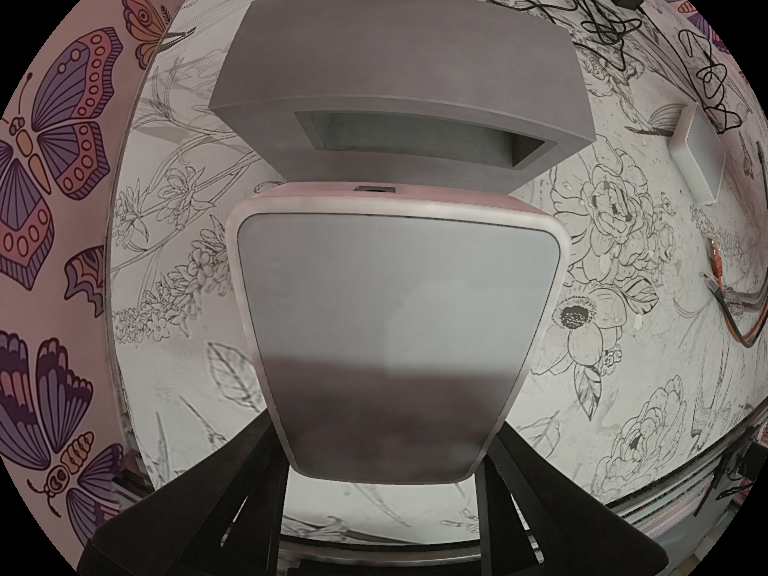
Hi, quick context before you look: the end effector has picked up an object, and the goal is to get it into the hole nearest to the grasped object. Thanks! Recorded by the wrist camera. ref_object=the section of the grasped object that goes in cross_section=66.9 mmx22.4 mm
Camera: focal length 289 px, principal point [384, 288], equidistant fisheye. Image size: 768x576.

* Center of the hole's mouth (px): [427, 138]
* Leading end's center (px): [404, 189]
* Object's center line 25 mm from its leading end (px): [396, 301]
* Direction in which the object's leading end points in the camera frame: [0.05, -0.89, -0.46]
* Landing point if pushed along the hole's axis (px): [410, 78]

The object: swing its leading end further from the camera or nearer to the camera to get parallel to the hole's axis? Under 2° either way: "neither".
Further

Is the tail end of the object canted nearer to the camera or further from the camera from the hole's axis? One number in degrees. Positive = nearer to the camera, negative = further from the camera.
-24

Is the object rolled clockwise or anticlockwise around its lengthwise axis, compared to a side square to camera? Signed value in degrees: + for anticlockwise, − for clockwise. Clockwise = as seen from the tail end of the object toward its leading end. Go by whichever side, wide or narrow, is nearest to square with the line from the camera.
-3

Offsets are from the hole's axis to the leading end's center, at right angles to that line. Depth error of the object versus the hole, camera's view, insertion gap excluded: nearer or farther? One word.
nearer

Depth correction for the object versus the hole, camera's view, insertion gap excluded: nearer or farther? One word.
farther

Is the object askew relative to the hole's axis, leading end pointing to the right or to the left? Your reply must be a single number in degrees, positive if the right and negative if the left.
1
